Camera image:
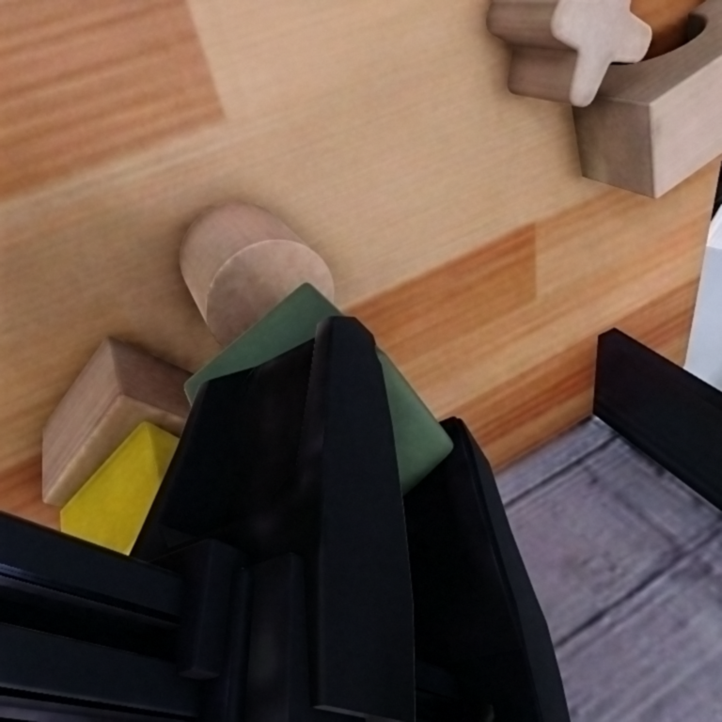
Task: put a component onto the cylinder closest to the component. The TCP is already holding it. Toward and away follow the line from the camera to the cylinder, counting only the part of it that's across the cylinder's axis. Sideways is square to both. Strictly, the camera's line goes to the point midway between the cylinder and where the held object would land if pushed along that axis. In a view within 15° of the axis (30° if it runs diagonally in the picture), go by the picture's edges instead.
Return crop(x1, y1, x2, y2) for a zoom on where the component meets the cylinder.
crop(70, 220, 380, 530)
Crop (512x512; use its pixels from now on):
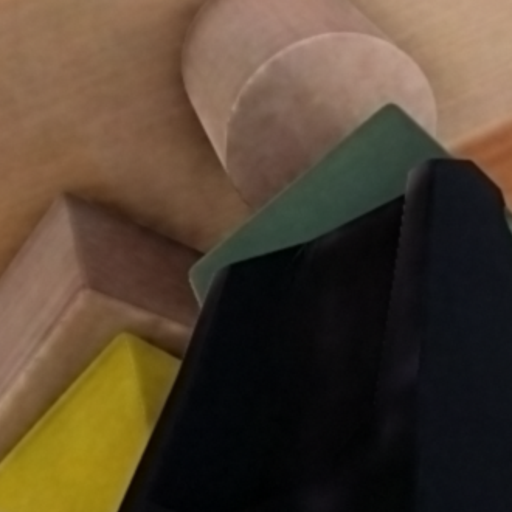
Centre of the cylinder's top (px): (337, 140)
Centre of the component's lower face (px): (361, 258)
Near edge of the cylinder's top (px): (276, 53)
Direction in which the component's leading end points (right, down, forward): [-0.43, -0.47, 0.77]
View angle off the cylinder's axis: 31°
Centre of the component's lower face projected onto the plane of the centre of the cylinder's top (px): (305, 175)
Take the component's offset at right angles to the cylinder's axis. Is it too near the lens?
No
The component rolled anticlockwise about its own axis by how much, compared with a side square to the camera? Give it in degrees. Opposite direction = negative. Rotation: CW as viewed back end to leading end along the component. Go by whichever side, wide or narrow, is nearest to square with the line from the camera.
8
